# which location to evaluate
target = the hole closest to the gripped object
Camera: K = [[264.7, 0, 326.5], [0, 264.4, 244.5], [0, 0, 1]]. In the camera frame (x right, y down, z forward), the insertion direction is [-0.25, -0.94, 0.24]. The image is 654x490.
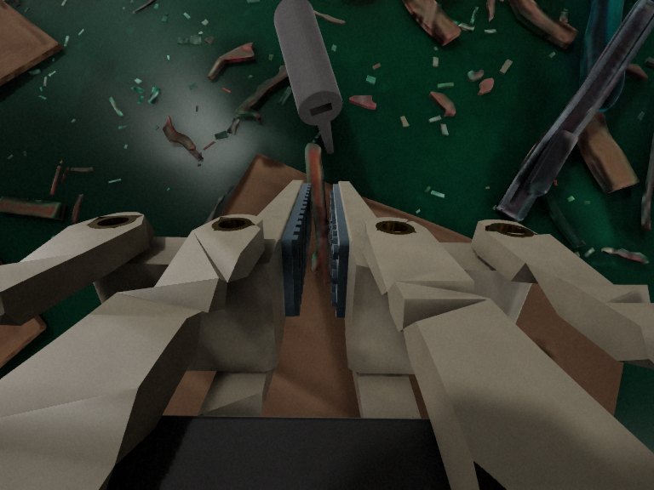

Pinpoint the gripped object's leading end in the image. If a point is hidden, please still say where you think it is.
(311, 143)
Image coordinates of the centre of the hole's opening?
(320, 109)
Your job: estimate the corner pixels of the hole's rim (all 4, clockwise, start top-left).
(309, 109), (331, 102), (332, 109), (311, 116)
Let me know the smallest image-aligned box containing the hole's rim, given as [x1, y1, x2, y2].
[309, 102, 332, 116]
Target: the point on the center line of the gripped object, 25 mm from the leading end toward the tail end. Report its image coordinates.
(318, 203)
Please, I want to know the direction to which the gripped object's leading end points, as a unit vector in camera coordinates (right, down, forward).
[-0.11, -0.99, 0.05]
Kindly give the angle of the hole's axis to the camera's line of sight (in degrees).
50
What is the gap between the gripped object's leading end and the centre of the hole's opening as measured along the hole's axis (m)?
0.008
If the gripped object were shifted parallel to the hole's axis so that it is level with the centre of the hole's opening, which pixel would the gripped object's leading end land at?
(307, 126)
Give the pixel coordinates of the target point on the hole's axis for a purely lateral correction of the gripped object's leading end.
(326, 127)
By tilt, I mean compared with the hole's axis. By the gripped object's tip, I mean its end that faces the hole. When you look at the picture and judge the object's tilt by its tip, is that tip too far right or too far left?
The tip is too far right.
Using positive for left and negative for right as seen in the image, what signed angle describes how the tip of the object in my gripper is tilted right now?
-9°
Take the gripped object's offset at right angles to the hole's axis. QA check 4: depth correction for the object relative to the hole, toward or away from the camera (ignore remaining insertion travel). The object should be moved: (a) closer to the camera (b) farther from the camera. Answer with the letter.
a
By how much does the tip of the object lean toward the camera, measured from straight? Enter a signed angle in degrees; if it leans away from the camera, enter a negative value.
10°
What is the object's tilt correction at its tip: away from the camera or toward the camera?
The tip needs 10° away from the camera.
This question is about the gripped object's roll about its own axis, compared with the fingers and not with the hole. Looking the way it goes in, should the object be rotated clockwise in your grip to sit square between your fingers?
Yes
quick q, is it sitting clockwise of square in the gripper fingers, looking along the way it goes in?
no
